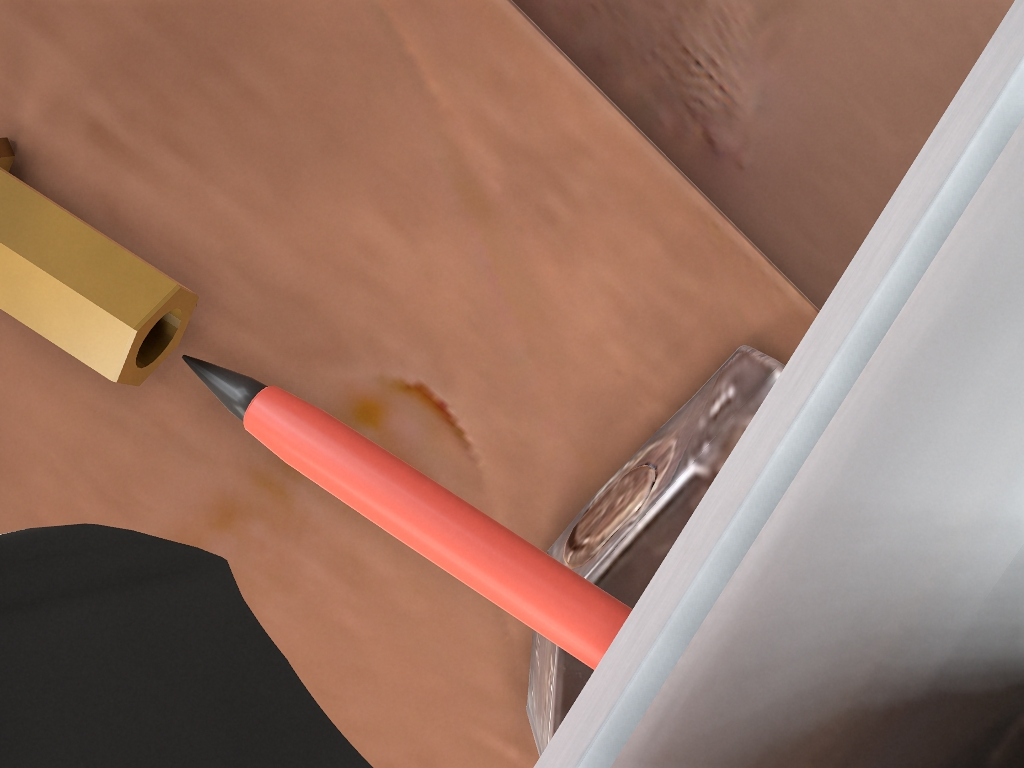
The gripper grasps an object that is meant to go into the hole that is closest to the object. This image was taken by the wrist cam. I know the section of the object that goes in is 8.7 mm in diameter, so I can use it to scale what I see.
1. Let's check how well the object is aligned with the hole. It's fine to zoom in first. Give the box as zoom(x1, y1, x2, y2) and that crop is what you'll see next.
zoom(50, 250, 320, 520)
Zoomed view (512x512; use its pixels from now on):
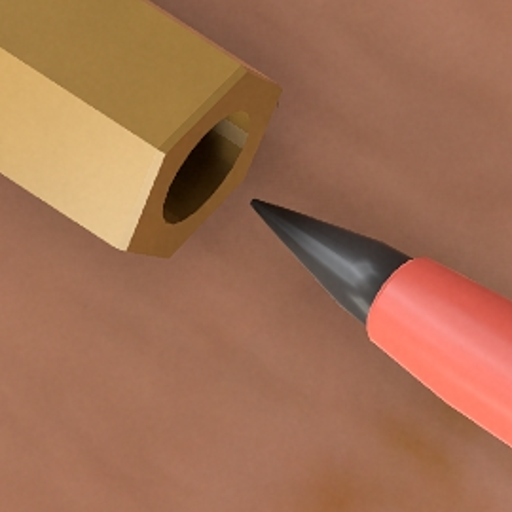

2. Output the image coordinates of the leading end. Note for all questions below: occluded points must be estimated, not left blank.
(252, 201)

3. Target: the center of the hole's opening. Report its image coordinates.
(207, 167)

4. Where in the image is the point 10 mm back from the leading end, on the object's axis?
(357, 270)

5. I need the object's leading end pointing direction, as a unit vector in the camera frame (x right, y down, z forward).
[-0.84, -0.52, 0.19]

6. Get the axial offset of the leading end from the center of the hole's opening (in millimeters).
2.7

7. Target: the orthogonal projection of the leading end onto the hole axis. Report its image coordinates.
(238, 188)

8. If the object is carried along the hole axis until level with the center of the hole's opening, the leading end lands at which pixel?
(222, 182)

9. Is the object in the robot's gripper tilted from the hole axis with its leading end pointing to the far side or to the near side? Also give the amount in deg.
10 deg to the far side

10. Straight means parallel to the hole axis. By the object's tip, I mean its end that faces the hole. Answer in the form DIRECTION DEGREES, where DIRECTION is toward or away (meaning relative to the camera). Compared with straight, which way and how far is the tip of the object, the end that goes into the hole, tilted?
away 10

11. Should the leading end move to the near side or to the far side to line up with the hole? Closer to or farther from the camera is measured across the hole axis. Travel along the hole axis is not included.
Near side

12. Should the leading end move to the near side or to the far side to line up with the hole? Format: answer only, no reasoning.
Near side
